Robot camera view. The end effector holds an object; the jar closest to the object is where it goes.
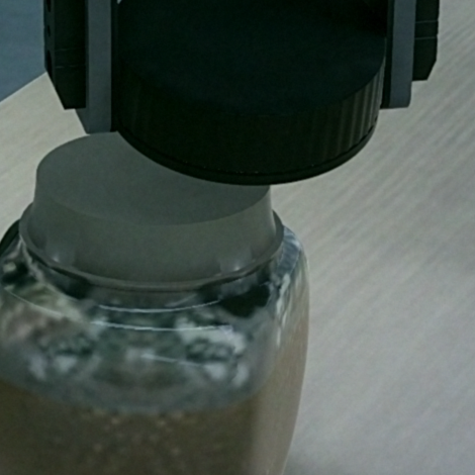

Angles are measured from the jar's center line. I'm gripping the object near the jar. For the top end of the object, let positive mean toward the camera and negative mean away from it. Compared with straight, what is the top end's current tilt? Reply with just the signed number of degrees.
14

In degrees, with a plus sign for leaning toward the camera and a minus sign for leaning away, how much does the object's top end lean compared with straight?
+14°

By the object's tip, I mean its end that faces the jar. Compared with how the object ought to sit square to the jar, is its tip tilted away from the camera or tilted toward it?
Away from the camera

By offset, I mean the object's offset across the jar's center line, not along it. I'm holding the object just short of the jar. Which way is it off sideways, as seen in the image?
Right.

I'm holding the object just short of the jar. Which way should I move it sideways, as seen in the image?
Left.

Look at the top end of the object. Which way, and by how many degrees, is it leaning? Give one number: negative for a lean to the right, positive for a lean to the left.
-2°

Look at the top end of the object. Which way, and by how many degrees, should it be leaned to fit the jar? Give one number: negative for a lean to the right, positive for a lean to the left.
+2°

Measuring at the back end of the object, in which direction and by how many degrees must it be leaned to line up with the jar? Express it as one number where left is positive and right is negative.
+2°

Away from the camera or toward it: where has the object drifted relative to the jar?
Away from it
